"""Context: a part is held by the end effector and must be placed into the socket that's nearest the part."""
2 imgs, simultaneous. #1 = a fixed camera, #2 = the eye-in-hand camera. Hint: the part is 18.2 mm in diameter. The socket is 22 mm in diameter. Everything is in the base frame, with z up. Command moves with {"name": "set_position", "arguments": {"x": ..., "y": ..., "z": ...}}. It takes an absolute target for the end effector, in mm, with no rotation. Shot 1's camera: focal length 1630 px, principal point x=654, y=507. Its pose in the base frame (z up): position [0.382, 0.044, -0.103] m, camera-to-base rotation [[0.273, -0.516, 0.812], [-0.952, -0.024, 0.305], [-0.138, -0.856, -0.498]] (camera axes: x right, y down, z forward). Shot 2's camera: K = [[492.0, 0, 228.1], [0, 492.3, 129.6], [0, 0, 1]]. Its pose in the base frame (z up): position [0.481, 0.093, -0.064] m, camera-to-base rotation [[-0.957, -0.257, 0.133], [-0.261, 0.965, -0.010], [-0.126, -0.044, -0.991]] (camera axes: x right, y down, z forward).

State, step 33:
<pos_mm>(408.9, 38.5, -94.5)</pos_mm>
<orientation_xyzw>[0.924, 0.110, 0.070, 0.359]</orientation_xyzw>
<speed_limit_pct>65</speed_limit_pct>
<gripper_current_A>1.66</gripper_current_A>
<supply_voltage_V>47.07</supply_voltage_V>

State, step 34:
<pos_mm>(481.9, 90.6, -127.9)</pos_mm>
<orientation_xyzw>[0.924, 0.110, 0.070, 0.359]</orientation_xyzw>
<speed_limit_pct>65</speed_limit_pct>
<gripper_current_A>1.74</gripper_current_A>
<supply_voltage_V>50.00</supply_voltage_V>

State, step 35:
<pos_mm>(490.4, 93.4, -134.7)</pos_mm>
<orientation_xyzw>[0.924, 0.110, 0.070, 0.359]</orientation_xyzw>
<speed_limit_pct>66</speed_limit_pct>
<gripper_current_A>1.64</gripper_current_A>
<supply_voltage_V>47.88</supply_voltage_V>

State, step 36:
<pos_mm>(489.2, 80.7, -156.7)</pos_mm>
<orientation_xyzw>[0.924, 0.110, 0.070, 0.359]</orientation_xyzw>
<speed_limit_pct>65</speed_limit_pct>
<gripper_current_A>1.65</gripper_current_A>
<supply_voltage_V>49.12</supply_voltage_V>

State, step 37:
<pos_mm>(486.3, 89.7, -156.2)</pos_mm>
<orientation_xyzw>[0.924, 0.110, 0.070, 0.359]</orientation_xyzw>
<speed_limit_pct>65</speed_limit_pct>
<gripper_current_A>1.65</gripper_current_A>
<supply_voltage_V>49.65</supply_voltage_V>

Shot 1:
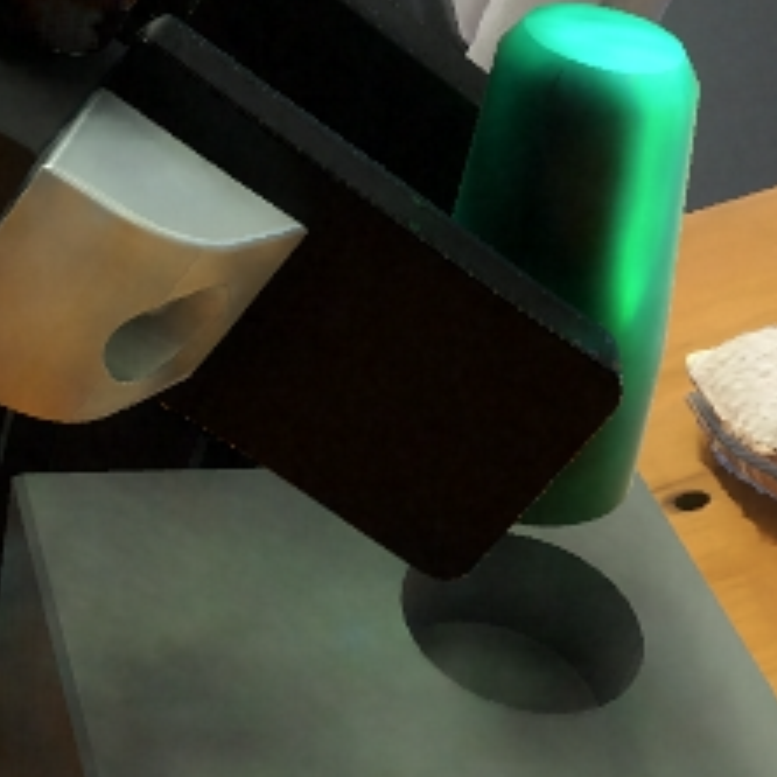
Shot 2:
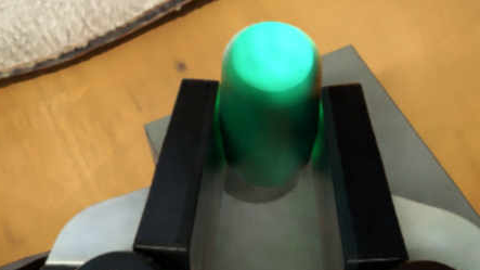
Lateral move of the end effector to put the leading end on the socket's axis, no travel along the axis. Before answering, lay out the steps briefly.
Now at (486.3, 89.7, -156.2)
Move by (2.3, -3.9, -2.1)
x: 486.3 + 2.3 = 488.6
y: 89.7 - 3.9 = 85.8
z: -156.2 - 2.1 = -158.3
Answer: {"name": "set_position", "arguments": {"x": 488.6, "y": 85.8, "z": -158.3}}
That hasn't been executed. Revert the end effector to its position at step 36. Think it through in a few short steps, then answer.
Now at (486.3, 89.7, -156.2)
Move by (2.9, -9.0, -0.5)
x: 486.3 + 2.9 = 489.2
y: 89.7 - 9.0 = 80.7
z: -156.2 - 0.5 = -156.7
Answer: {"name": "set_position", "arguments": {"x": 489.2, "y": 80.7, "z": -156.7}}
